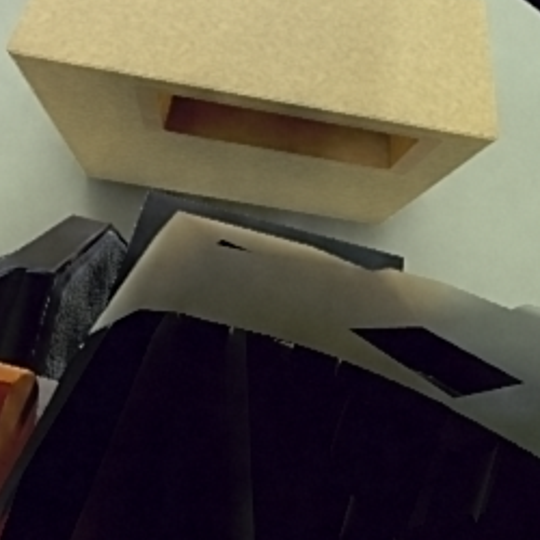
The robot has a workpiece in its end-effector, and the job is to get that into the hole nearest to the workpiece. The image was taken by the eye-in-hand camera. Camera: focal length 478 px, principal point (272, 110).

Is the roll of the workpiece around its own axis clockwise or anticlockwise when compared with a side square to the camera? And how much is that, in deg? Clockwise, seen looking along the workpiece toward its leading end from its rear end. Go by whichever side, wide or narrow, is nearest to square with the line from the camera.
clockwise, 7°
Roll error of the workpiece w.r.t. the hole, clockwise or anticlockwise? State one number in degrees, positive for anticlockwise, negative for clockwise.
-2
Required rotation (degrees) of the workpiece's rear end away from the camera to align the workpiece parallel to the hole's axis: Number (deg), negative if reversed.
4
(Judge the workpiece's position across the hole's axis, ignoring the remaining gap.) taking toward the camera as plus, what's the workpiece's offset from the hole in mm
-9.3 mm
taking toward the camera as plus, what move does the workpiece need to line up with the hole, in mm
+9.3 mm
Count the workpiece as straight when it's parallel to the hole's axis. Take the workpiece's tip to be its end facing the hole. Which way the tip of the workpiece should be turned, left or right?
It should be turned to the left.
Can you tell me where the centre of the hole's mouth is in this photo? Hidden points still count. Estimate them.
(283, 134)
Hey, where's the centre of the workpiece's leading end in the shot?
(270, 236)
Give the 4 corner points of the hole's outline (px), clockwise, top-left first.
(157, 91), (420, 138), (388, 170), (163, 130)
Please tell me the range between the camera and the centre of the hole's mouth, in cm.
11.0 cm
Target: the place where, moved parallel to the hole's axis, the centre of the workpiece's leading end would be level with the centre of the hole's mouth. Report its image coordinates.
(281, 150)
